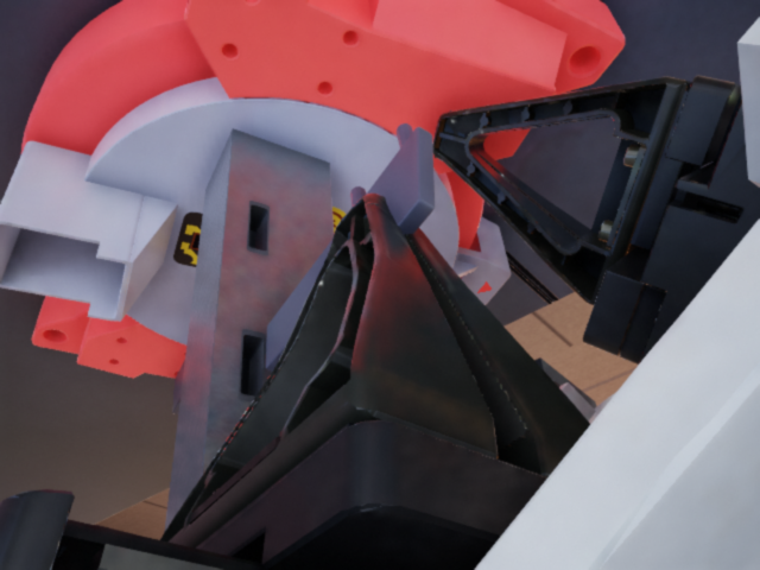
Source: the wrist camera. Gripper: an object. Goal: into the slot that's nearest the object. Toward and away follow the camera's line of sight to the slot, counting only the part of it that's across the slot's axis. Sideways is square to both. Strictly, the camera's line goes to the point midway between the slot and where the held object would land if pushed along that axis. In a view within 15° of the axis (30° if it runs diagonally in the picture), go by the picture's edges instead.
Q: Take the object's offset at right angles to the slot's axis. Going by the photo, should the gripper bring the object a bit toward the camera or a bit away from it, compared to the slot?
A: A bit toward the camera, 4 mm.
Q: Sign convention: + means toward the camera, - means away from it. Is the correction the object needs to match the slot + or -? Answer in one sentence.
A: The correction is +.
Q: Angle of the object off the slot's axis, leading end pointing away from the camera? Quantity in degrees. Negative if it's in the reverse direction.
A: -10
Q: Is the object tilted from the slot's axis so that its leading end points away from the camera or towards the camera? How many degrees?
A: 10 degrees towards
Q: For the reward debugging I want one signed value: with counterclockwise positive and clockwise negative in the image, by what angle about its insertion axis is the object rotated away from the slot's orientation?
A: -4°
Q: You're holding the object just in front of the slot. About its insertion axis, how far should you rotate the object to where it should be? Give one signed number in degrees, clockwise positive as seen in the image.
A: -4°
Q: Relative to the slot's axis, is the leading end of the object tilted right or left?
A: Left
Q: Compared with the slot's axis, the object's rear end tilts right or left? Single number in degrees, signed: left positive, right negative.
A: -3
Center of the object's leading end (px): [272, 350]
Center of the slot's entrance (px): [252, 364]
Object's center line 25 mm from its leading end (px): [323, 284]
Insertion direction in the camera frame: [-0.47, 0.59, 0.66]
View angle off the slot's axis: 37 degrees
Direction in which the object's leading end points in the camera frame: [-0.56, 0.65, 0.51]
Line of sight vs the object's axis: 49 degrees
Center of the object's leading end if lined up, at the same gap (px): [259, 355]
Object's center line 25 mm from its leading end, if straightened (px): [313, 292]
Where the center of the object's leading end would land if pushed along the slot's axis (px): [265, 359]
